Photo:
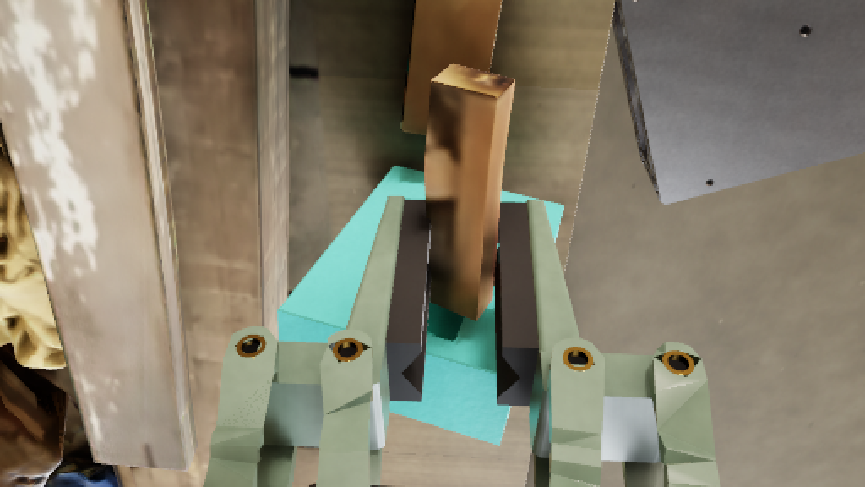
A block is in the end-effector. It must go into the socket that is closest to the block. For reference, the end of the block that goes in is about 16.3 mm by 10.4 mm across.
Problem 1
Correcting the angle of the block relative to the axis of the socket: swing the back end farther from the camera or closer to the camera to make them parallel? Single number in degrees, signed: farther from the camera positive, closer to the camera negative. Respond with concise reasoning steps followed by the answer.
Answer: If it were straight, the block would be seen about 51° from end-on
It's seen about 43° from end-on
Its back end leans 51 - 43 = 8° closer to the camera, so its leading end points farther from the camera
So: 8
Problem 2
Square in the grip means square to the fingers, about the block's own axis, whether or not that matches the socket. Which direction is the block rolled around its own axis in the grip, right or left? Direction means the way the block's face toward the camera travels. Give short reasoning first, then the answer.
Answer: Across its leading end, its midline runs from (437, 291) to (485, 312)
Square in the fingers, that would run from (433, 301) to (488, 303)
So it's rolled about 28° left
So: left
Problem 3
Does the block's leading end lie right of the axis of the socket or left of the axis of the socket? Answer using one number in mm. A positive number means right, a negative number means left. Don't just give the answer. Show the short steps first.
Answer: Leading end at (461, 302), socket at (426, 314)
Gap along the axis ≈ 5.8 mm
Pushed straight in, it lands at (458, 316)
Its miss has a component of 32.6 px right
Scale that way ≈ 3.37 px/mm
Offset = 32.6 / 3.37 = 9.7 mm
So: 9.7
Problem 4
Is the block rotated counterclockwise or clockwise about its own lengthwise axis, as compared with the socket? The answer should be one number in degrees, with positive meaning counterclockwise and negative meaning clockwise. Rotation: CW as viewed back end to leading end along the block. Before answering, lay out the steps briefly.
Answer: Across its leading end, its midline runs from (437, 291) to (485, 312)
Matched to the socket, that would run from (434, 296) to (487, 308)
So it's rolled about 14° clockwise
So: -14
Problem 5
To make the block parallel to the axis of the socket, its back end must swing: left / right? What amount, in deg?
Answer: right, 5 deg
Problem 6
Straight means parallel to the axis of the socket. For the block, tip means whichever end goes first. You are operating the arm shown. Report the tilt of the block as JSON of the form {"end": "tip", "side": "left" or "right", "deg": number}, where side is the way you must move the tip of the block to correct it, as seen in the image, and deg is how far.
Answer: {"end": "tip", "side": "left", "deg": 5}
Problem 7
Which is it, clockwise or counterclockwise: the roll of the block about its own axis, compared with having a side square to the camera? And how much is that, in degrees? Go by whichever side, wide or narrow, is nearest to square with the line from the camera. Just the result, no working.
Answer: clockwise, 28 deg
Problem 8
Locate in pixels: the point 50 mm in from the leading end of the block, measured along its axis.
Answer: (466, 159)
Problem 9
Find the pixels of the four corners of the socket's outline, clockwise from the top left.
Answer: (400, 289), (468, 308), (454, 342), (381, 321)
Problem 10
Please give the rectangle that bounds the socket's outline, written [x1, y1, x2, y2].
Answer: [381, 289, 468, 342]
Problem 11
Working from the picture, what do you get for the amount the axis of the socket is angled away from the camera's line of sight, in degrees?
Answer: 50 deg
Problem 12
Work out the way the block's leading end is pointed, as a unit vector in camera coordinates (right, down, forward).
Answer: [0.00, 0.75, 0.67]
